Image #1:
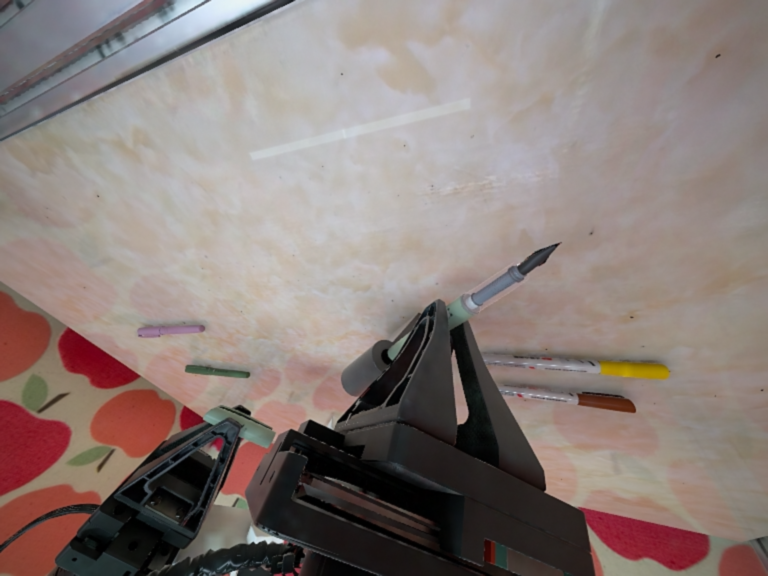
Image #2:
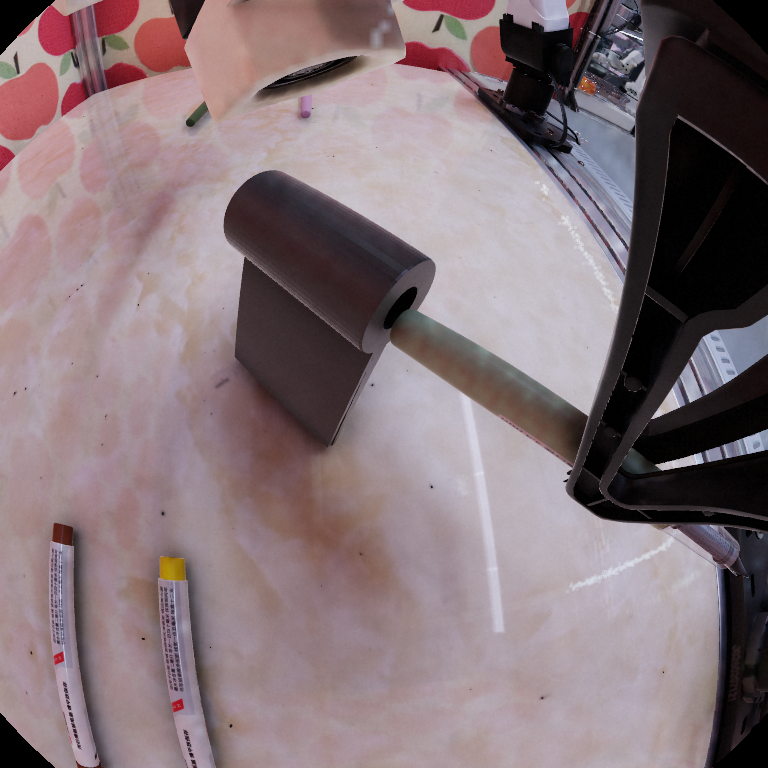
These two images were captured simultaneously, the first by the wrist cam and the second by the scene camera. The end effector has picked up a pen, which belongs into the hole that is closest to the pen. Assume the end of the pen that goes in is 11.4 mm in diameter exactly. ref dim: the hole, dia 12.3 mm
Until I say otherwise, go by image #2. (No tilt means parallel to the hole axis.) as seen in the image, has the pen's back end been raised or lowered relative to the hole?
it's been raised.
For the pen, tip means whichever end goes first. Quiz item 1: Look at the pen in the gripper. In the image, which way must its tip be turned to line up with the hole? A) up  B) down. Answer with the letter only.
A
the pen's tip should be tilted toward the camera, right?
yes
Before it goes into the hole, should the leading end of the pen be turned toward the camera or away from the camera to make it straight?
toward
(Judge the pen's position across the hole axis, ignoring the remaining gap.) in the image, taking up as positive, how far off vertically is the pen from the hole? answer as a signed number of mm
-3.3 mm
